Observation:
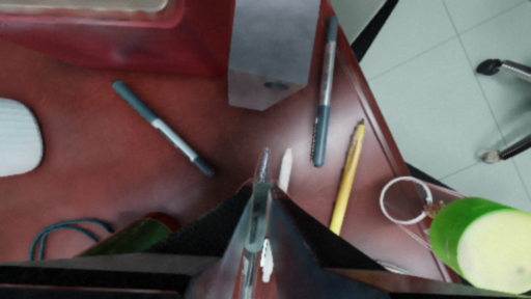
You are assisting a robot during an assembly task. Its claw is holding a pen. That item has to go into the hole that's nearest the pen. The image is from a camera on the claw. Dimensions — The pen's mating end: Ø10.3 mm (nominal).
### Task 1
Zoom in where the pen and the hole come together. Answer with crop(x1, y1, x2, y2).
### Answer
crop(160, 50, 330, 220)
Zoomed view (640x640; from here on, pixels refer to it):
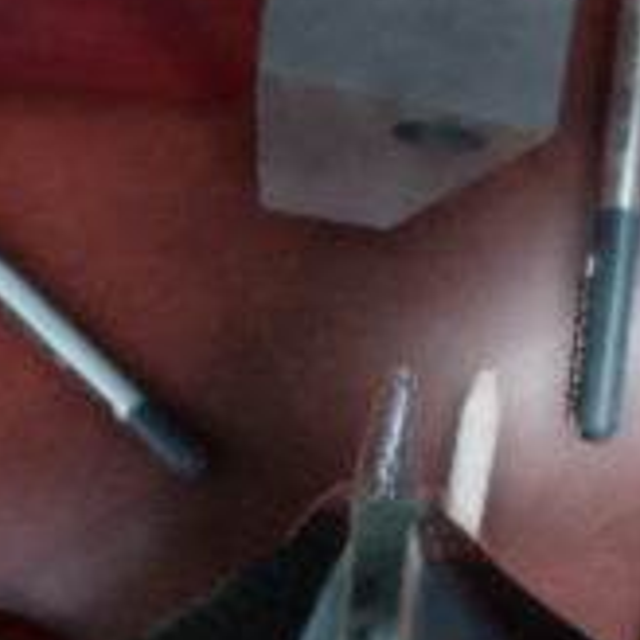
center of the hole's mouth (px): (438,137)
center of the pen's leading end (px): (403,366)
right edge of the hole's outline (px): (486,144)
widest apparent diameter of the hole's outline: 96 px
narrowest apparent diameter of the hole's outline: 28 px
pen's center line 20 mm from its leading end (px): (383,510)
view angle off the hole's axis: 74°
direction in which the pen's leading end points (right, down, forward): [0.13, -0.97, -0.19]
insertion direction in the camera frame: [0.14, -0.99, -0.09]
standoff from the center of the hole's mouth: 2.9 cm
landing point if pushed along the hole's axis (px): (435,137)
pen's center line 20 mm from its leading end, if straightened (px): (382,516)
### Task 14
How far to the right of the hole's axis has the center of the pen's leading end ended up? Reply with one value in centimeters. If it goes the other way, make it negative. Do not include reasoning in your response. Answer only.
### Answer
0.0
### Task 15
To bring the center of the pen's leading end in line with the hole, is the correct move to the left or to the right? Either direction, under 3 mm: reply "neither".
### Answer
neither
